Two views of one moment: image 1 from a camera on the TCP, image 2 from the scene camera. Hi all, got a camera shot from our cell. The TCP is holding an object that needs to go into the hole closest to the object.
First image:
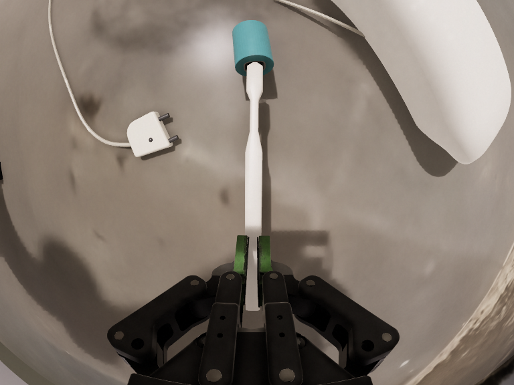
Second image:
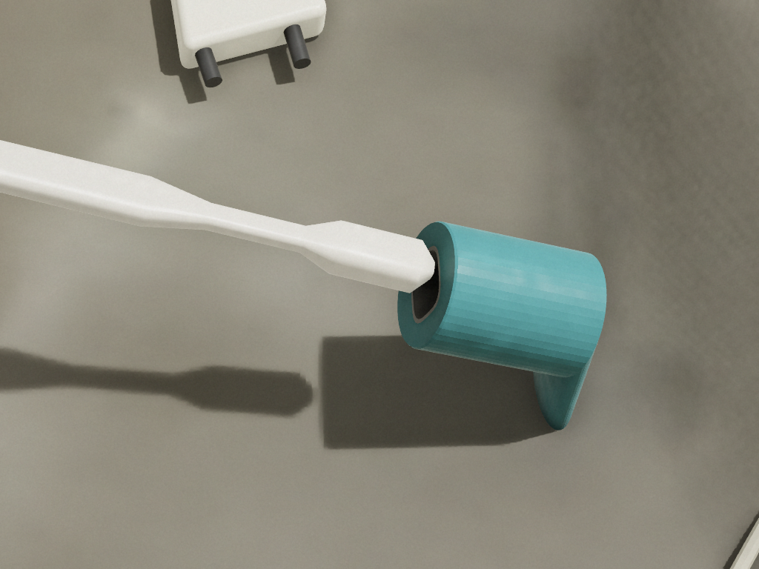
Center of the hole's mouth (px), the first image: (254, 66)
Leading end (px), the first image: (255, 63)
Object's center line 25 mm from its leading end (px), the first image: (254, 92)
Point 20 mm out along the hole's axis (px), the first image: (257, 87)
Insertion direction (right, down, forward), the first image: [-0.11, -0.99, 0.08]
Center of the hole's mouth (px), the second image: (425, 284)
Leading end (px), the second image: (431, 270)
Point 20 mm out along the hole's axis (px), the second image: (349, 269)
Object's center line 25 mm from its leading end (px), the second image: (331, 246)
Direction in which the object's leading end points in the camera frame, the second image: [0.94, 0.23, 0.24]
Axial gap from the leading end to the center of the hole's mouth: 2 mm
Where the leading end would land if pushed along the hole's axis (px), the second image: (439, 271)
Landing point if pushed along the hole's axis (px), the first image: (254, 61)

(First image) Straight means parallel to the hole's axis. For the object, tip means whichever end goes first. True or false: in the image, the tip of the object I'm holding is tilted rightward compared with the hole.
True

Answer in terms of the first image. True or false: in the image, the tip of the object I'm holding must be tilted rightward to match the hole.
False

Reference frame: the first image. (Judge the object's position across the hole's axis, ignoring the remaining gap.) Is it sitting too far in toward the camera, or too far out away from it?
Too far in toward the camera

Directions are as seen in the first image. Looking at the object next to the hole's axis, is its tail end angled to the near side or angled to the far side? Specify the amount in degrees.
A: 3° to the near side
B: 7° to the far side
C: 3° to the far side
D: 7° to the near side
B

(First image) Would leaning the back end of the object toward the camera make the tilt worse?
No

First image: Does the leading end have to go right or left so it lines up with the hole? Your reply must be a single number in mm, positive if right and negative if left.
-1
